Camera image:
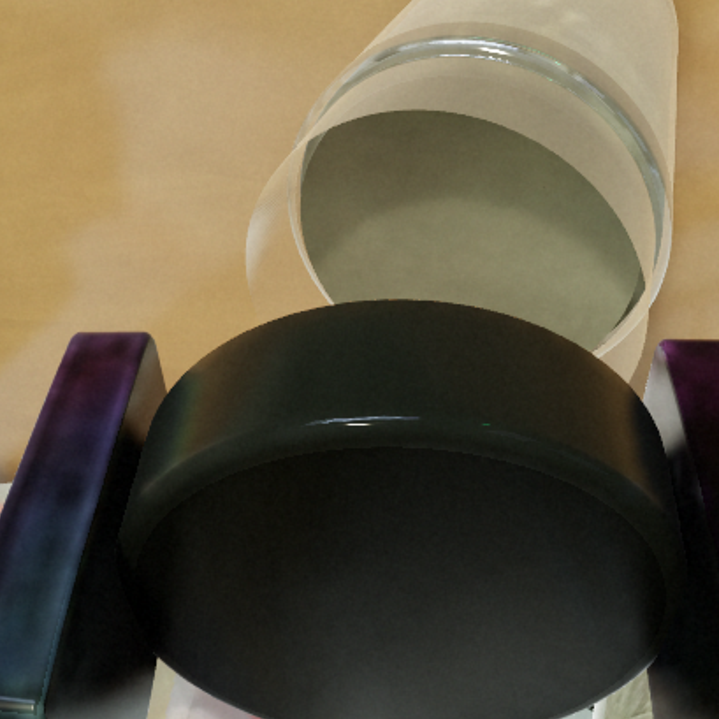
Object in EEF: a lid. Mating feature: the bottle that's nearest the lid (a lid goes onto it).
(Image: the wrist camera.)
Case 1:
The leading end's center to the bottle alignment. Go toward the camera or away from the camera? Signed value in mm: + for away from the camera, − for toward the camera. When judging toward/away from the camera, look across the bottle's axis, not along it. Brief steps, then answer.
Leading end at (404, 505), bottle at (465, 241)
Gap along the axis ≈ 30.1 mm
Pushed straight on, it lands at (477, 310)
Its miss has a component of 58.9 px away from the camera
Scale that way ≈ 7.67 px/mm
Offset = 58.9 / 7.67 = 7.7 mm
So: -7.7

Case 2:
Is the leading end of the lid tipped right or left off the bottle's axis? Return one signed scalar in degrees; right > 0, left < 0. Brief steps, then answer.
Leading end at (404, 505)
10 mm back along its center line: (399, 602)
If it were straight, that would be at (369, 594)
The difference has a component of 31.3 px right
At about 12.64 px/mm, that's 31.3 / 12.64 = 2.5 mm
Its tail end leans asin(2.5 / 10) = 14° that way, so its leading end points left
So: -14

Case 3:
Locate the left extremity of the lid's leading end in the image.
(144, 450)

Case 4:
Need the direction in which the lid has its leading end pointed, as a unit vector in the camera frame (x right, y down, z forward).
[0.07, -0.67, 0.74]

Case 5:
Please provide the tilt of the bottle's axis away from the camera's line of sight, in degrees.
33°

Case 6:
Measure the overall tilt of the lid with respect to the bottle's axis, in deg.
14°
